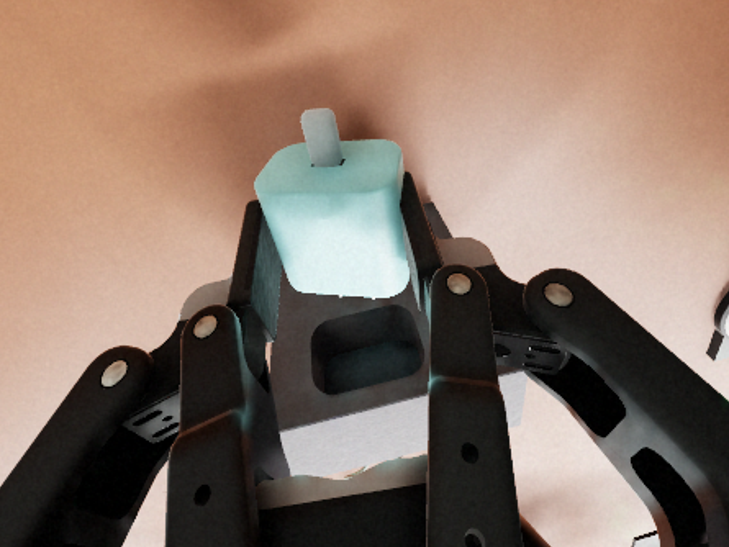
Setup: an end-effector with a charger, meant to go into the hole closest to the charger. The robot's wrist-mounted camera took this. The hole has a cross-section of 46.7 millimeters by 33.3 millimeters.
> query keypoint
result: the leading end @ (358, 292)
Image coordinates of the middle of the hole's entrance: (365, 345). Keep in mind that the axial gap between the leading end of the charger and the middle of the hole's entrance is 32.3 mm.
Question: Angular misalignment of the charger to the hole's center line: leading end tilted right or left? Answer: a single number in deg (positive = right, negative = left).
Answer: -1

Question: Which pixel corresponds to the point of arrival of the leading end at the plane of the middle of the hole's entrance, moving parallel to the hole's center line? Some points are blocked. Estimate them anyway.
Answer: (370, 342)

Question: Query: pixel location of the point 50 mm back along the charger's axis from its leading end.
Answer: (332, 184)

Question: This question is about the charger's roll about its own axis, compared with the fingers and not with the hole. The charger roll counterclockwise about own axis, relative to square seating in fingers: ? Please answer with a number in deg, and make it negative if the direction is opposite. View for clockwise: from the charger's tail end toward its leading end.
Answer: -16

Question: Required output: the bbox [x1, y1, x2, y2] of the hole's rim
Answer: [310, 305, 423, 394]

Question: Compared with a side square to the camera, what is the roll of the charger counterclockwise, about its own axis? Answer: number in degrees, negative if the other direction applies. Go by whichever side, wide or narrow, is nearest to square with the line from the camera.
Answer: -22

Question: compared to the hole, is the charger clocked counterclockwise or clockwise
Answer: clockwise

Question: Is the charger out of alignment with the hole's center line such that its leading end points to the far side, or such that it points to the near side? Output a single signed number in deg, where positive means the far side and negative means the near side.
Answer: 0

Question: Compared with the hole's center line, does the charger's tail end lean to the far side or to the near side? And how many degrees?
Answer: 0°

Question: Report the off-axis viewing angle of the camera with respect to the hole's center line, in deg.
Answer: 33°

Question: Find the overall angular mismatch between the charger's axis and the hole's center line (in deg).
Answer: 1°
